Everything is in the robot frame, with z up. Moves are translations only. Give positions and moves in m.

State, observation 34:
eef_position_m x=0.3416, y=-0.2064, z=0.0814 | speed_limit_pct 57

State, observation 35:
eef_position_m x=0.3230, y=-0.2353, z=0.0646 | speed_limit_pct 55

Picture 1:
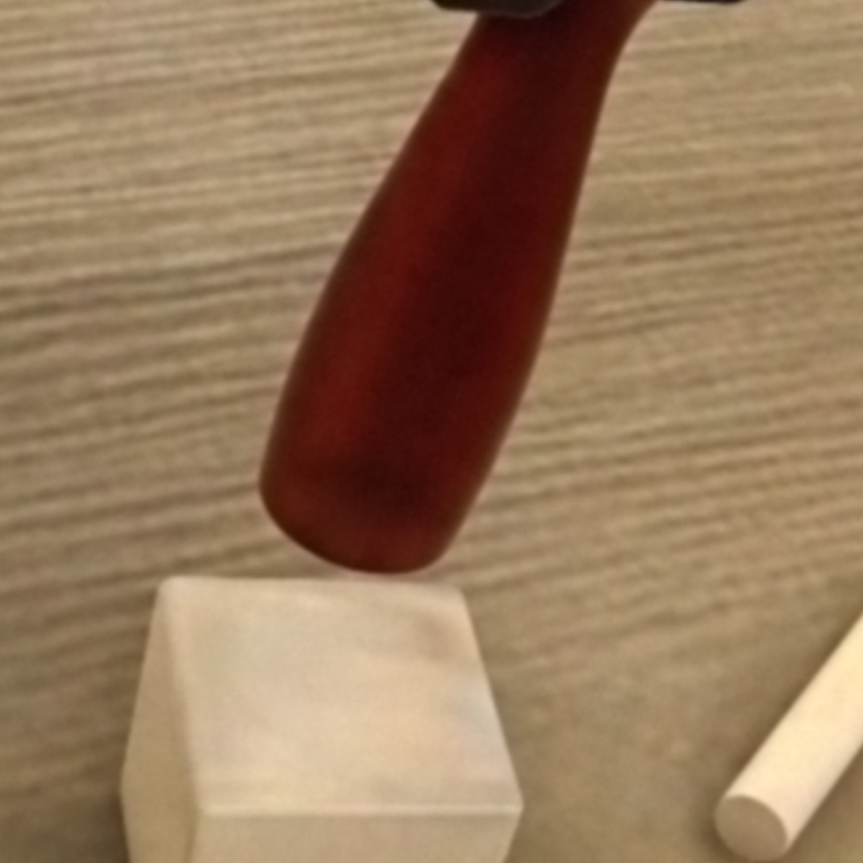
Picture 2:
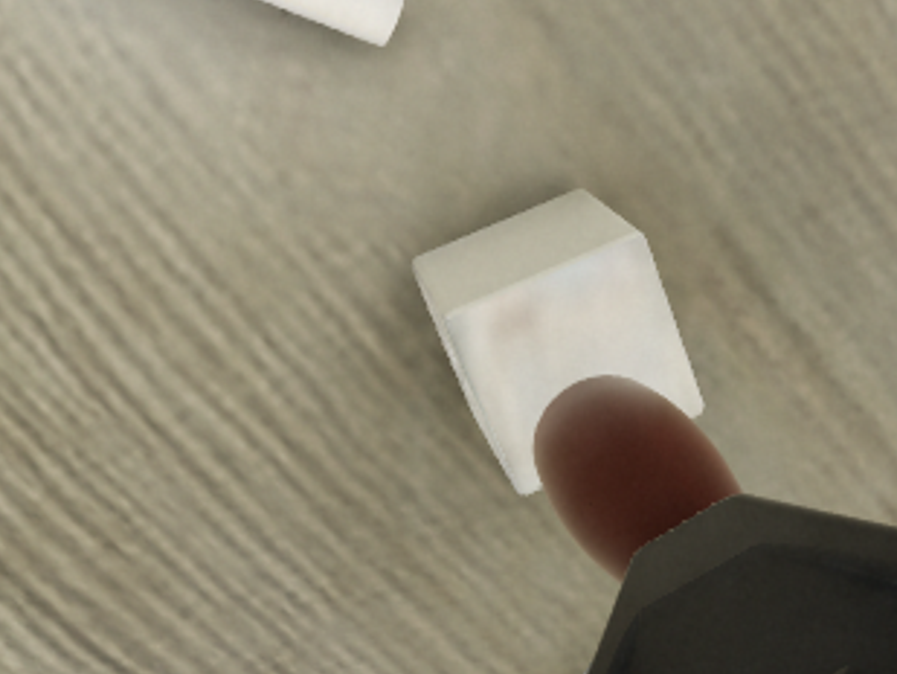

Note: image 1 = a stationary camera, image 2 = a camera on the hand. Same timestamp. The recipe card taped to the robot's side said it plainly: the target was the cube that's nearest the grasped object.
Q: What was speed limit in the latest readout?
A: 55%

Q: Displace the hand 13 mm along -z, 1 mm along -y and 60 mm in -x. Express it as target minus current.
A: x=-0.0600, y=-0.0010, z=-0.0130
